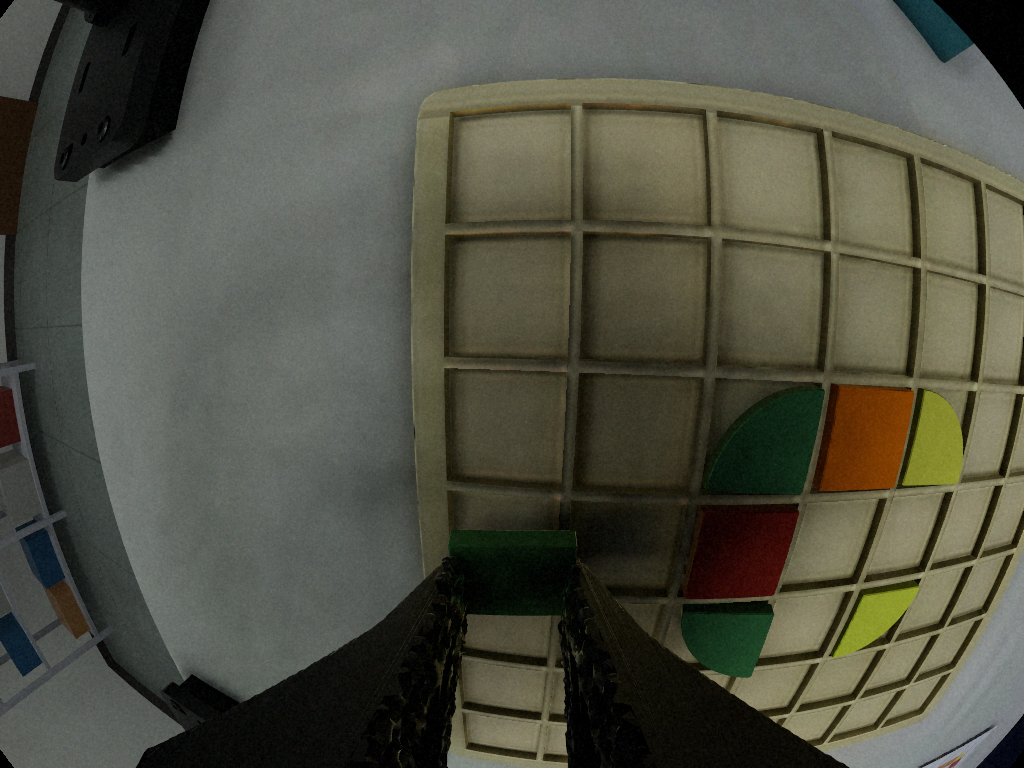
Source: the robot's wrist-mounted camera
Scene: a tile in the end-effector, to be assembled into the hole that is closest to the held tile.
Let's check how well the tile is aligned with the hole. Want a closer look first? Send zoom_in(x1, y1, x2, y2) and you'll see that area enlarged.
zoom_in(350, 390, 660, 700)
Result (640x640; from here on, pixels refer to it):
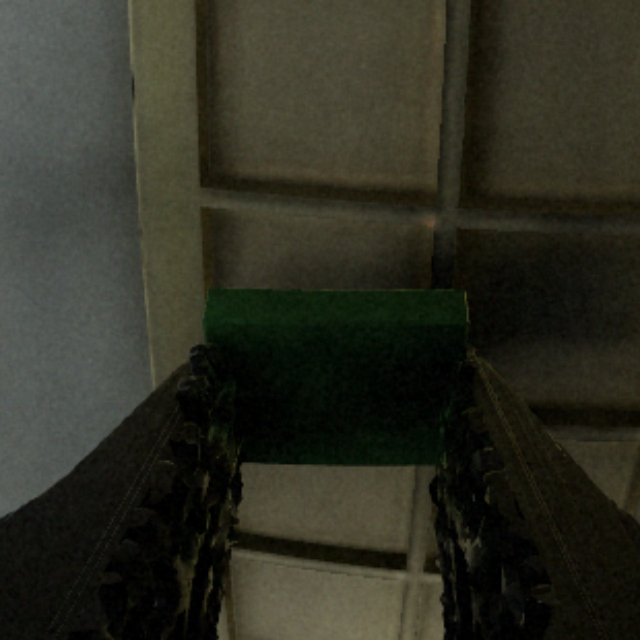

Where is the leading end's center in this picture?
(339, 368)

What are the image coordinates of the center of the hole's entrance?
(313, 318)

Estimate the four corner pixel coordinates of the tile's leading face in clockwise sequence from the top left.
(207, 285), (466, 286), (451, 433), (233, 431)

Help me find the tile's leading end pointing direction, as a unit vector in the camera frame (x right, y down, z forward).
[0.04, -0.45, 0.89]

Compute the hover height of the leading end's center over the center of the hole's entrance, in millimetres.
10 mm

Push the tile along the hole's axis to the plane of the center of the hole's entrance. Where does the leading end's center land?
(354, 321)

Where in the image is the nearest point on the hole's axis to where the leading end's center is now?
(295, 364)

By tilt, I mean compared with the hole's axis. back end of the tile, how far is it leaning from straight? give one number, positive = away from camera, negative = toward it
+13°

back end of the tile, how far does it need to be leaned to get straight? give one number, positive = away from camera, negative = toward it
-13°

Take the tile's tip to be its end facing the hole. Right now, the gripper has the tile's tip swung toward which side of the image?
Left

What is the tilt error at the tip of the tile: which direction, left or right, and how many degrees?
Left, 12°

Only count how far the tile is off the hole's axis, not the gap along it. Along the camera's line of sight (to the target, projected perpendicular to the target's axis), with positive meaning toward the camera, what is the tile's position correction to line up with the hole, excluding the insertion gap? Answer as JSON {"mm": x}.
{"mm": -2}

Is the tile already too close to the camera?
Yes

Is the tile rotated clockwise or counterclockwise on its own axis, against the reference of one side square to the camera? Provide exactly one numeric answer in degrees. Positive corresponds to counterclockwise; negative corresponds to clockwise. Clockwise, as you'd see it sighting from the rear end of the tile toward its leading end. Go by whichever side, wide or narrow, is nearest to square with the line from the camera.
3

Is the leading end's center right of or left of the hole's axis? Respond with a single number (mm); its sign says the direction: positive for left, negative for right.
-5

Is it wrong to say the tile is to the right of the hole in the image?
No
